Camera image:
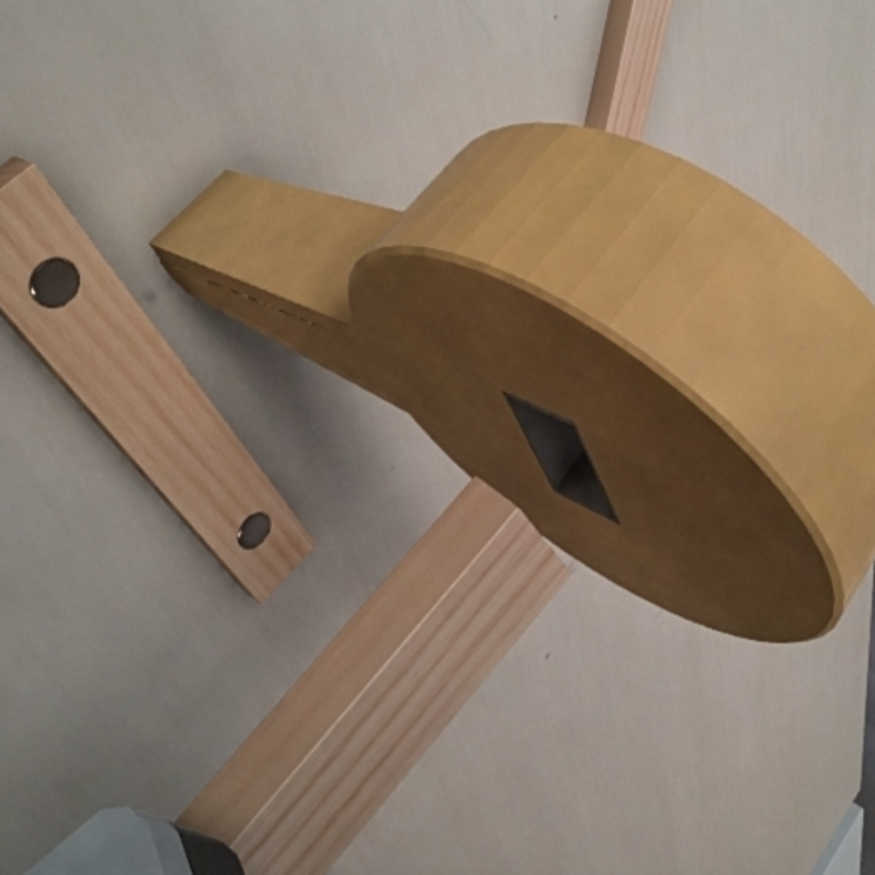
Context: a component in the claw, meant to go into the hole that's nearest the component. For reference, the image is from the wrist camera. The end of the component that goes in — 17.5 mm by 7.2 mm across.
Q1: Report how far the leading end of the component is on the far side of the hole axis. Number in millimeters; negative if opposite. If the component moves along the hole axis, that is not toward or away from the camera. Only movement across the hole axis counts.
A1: -3

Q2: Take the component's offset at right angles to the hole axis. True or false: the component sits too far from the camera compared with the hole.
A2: False

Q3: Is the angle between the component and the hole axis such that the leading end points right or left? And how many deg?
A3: right, 3 degrees

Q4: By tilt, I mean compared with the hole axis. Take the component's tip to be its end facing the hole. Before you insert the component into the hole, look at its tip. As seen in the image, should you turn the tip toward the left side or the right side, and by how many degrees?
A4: The left side, 3 degrees

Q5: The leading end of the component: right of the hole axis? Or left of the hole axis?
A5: right

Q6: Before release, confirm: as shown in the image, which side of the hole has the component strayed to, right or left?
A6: Right

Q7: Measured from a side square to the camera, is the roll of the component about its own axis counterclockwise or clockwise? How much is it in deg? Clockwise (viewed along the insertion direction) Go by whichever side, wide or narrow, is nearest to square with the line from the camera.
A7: counterclockwise, 33 degrees

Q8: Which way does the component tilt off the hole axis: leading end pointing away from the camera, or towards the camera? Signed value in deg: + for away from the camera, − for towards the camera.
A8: -8

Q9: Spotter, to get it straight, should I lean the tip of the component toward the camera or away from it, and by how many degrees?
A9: Away from the camera, 8°

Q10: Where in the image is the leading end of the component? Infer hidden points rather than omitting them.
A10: (525,525)

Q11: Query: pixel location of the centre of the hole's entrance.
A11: (563,460)

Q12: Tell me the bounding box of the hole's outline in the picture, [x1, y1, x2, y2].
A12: [506, 396, 616, 520]

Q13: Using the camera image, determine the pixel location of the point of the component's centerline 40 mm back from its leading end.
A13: (282,813)

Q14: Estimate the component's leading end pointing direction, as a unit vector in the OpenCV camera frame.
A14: [0.66, -0.72, 0.19]

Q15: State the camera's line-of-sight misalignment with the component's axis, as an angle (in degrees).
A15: 83 degrees

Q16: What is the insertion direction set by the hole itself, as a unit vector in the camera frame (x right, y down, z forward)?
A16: [0.62, -0.71, 0.34]

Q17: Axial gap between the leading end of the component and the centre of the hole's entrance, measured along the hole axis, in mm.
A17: 10 mm

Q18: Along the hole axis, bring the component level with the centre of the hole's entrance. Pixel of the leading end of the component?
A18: (575,459)

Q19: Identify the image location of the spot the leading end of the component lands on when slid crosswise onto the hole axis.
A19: (514,524)

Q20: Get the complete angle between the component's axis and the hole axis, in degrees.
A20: 9 degrees
